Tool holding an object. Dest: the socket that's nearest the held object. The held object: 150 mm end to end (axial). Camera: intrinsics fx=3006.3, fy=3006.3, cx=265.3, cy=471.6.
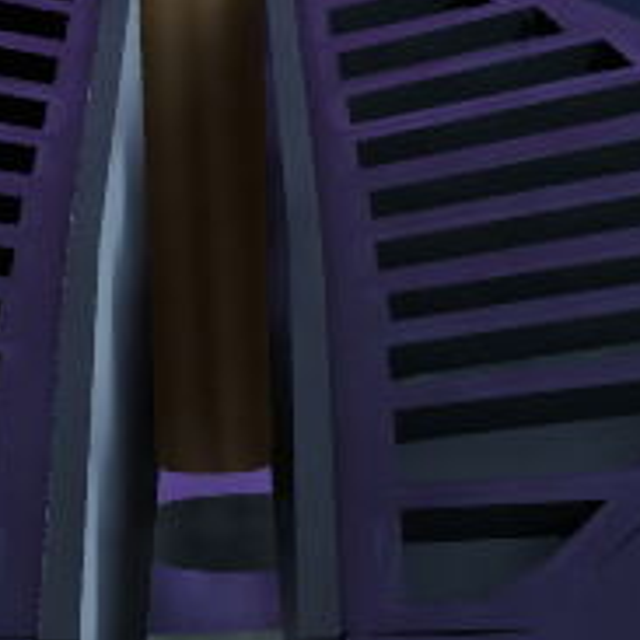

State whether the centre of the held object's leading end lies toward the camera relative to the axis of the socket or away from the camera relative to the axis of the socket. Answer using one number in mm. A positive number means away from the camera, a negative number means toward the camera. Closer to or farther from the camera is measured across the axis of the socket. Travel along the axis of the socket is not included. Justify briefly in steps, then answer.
Leading end at [214, 461], socket at [253, 532]
Gap along the axis ≈ 3.0 mm
Pushed straight in, it lands at [216, 516]
Its miss has a component of 16.8 px away from the camera
Scale that way ≈ 9.8 px/mm
Offset = 16.8 / 9.8 = 1.7 mm
Answer: 1.7

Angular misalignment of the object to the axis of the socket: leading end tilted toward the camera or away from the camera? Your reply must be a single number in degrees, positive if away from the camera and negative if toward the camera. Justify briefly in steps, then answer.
If it were straight, the object would be seen about 63° from end-on
It's seen about 64° from end-on
Its back end leans 64 - 63 = 1° away from the camera, so its leading end points toward the camera
Answer: -1

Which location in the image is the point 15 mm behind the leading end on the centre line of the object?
[206, 166]

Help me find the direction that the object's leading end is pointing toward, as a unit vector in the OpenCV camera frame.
[0.02, 0.90, 0.44]
